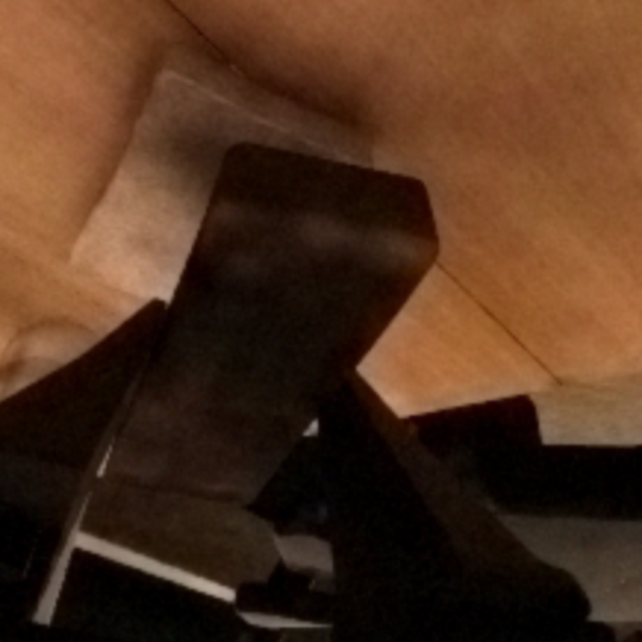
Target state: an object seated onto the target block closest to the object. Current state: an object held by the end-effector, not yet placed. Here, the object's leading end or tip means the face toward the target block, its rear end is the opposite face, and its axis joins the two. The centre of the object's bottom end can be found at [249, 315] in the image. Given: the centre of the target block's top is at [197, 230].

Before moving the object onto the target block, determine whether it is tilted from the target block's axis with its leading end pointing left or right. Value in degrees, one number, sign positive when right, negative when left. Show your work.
Leading end at [249, 315]
20 mm back along its center line: [242, 372]
If it were straight, that would be at [239, 380]
The difference has a component of 1.1 px right
At about 3.6 px/mm, that's 1.1 / 3.6 = 0.3 mm
Its rear end leans asin(0.3 / 20) = 1° that way, so its leading end points left
Final answer: -1
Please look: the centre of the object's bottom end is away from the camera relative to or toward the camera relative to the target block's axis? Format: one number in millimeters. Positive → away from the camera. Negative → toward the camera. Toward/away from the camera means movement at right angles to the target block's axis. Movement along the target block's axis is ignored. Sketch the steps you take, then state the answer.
Leading end at [249, 315], target block at [197, 230]
Gap along the axis ≈ 31.7 mm
Pushed straight on, it lands at [262, 233]
Its miss has a component of 10.6 px toward the camera
Scale that way ≈ 1.76 px/mm
Offset = 10.6 / 1.76 = 6.0 mm
Final answer: -6.0
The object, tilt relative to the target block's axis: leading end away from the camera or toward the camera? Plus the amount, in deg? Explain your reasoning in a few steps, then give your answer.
If it were straight, the object would be seen about 61° from end-on
It's seen about 49° from end-on
Its rear end leans 61 - 49 = 12° toward the camera, so its leading end points away from the camera
Final answer: away, 12°
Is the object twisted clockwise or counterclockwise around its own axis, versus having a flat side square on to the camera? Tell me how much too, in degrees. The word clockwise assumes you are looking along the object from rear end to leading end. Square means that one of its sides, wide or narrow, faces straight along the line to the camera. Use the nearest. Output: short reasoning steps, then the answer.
Across its leading end, its midline runs from [170, 292] to [325, 338]
Square to the camera, that would run from [167, 306] to [330, 325]
So it's rolled about 14° clockwise
Final answer: clockwise, 14°
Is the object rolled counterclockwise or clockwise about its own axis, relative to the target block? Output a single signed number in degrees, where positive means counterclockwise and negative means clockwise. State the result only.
8
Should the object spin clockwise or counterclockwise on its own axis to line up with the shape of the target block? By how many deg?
clockwise, 8°
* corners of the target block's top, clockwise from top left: [157, 72], [377, 177], [221, 329], [61, 270]
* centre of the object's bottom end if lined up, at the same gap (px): [175, 311]
